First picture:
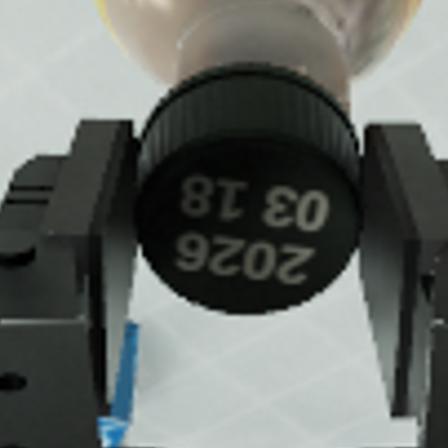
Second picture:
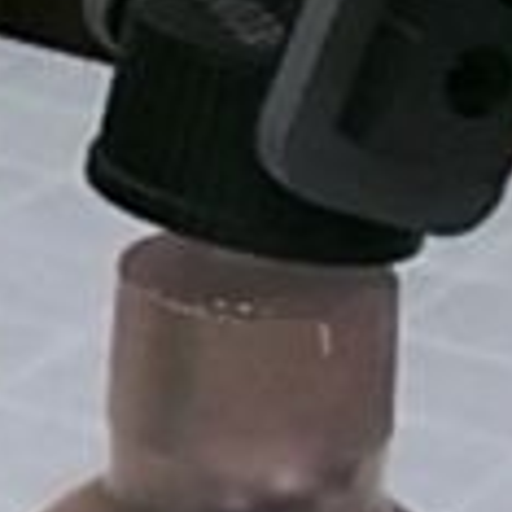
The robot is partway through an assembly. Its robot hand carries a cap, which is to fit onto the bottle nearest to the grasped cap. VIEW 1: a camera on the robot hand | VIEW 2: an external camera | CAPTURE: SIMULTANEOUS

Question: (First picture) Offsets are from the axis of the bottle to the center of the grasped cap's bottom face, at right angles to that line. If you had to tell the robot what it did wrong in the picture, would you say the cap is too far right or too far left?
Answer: I'd say it's too far left.

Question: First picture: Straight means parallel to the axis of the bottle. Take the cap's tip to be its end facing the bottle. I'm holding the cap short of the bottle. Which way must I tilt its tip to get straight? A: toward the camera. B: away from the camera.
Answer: A
